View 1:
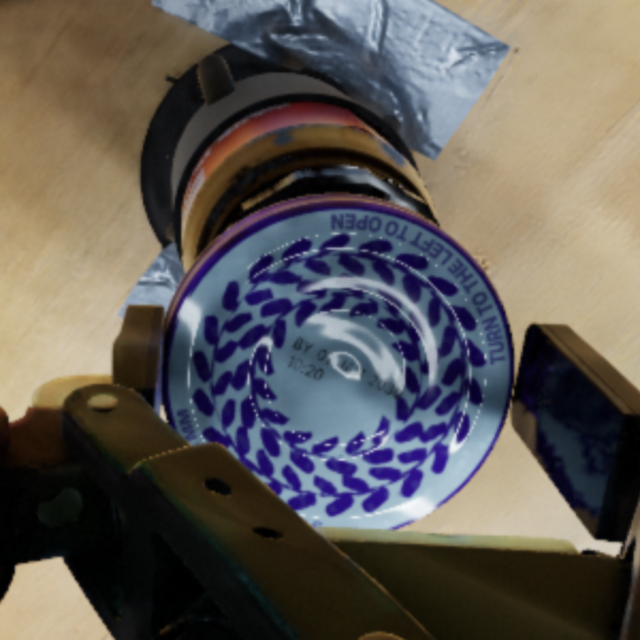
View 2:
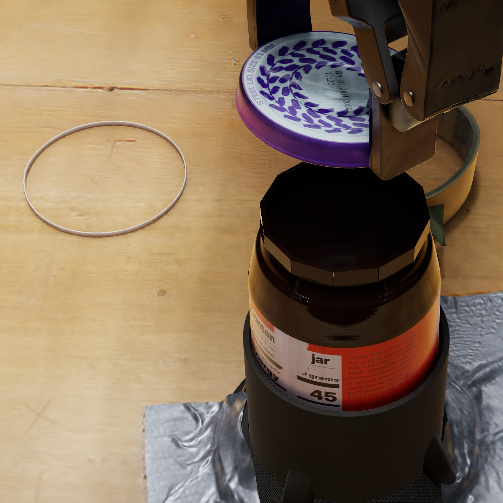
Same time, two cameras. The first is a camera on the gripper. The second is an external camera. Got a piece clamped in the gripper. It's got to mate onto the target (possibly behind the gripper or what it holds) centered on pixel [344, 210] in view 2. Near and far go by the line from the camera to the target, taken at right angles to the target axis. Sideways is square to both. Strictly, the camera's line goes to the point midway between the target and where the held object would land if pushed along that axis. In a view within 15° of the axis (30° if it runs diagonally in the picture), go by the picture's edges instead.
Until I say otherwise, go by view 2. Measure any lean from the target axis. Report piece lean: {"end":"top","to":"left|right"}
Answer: {"end":"top","to":"right"}
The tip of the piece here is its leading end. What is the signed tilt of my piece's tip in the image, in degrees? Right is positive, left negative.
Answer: -8.0°
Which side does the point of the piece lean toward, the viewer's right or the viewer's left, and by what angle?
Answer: The viewer's left, 8.0°
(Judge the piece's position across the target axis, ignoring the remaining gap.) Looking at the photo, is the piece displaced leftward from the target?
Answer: Yes
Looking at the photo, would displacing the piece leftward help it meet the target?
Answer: No
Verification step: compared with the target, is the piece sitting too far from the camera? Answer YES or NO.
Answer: YES
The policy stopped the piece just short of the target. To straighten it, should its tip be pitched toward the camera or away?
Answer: Its tip should be pitched away from the camera.
